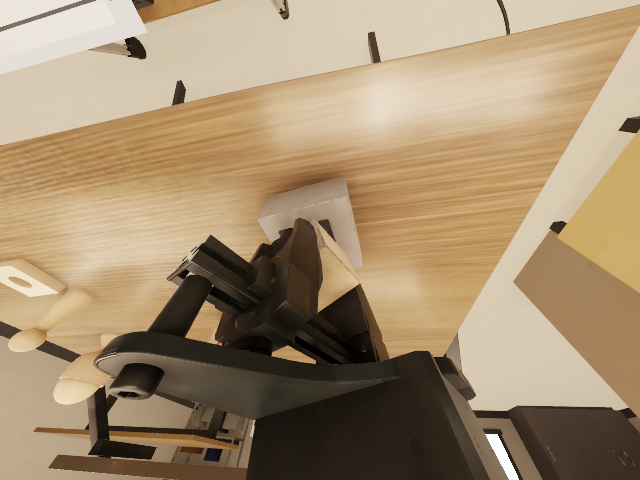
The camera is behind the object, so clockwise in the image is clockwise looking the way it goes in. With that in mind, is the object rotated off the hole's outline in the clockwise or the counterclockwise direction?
It's rotated off in the counterclockwise direction.

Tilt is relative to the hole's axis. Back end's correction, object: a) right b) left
b

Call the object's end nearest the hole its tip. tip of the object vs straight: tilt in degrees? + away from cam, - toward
+12°

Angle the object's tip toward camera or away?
toward
